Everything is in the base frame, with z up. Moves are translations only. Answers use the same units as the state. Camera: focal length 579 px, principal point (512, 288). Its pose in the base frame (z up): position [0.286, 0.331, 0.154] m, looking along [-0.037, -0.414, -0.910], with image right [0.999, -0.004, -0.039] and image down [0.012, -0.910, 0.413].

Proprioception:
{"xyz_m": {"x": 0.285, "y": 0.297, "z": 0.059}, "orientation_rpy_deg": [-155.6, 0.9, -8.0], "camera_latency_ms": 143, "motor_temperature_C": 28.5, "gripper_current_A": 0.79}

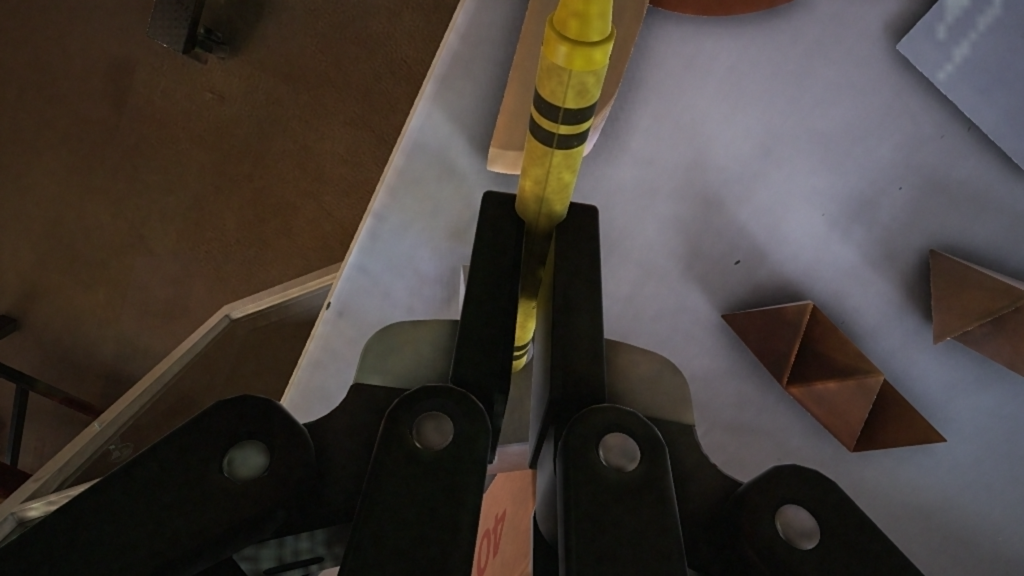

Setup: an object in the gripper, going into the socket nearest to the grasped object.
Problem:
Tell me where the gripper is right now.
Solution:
{"x": 0.285, "y": 0.297, "z": 0.059}
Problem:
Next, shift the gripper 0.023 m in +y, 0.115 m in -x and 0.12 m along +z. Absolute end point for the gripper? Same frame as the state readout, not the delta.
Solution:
{"x": 0.170, "y": 0.320, "z": 0.179}
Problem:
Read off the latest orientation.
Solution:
[-155.6, 0.9, -8.0]
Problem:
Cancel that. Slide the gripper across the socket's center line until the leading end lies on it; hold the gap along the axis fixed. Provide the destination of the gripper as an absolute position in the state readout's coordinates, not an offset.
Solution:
{"x": 0.286, "y": 0.299, "z": 0.056}
